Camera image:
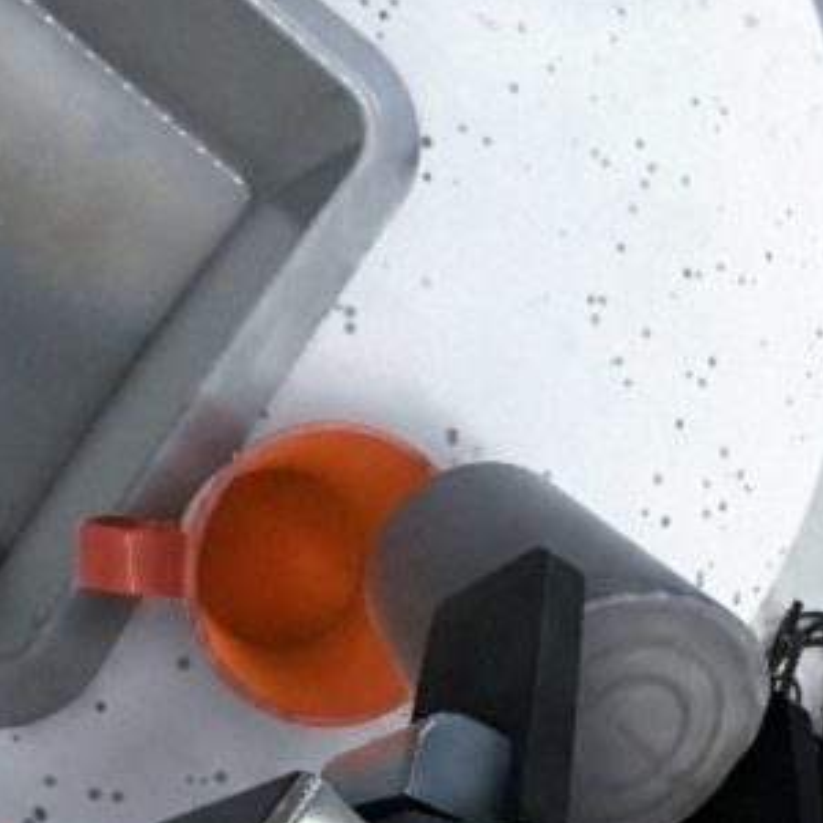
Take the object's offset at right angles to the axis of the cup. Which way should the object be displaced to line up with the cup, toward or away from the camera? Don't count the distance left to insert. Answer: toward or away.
toward
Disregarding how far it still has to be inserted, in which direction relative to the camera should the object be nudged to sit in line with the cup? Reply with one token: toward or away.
toward
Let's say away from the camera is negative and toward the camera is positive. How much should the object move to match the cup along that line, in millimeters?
+20.7 mm
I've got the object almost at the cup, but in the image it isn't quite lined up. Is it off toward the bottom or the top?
top
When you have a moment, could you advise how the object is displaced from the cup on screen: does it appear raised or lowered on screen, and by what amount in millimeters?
Raised, 6.5 mm
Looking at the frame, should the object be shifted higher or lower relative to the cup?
Lower
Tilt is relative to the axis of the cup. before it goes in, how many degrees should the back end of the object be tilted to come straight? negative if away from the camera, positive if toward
-6°
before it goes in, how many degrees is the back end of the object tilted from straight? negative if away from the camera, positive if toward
+6°
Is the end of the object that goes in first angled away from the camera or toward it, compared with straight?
away
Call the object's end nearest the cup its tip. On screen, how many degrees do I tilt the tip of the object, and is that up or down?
18°, down
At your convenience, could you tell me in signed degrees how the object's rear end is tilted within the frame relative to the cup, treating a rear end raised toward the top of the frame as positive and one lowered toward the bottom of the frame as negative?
-18°
